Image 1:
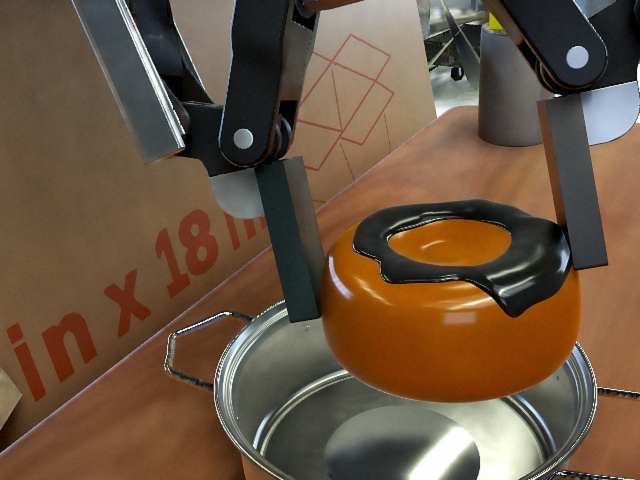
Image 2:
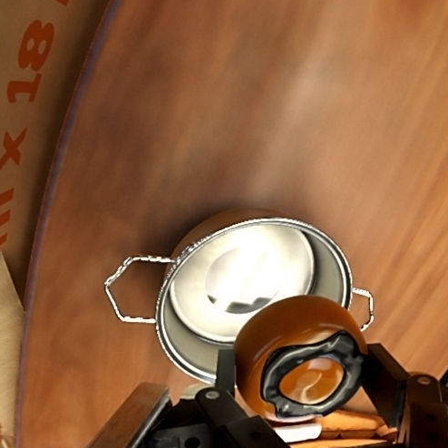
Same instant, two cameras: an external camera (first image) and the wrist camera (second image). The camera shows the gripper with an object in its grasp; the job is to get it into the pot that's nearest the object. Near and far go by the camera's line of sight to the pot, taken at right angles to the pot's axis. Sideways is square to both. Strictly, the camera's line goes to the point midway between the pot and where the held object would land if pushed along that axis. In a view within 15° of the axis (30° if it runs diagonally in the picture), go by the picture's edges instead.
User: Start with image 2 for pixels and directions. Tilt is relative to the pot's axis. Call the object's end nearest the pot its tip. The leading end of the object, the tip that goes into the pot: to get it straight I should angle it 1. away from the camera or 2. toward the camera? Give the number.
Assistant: 2
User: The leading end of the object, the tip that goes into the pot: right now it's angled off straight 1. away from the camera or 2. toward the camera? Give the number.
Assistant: 1
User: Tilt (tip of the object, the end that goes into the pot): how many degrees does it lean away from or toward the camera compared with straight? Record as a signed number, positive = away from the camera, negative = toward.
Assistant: 3.3°
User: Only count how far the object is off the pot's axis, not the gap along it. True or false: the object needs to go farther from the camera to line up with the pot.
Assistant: False
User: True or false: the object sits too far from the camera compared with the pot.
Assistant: True
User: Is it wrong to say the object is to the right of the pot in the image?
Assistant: No
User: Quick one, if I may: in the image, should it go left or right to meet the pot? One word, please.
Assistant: left
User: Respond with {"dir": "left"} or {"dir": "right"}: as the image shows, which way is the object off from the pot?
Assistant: {"dir": "right"}
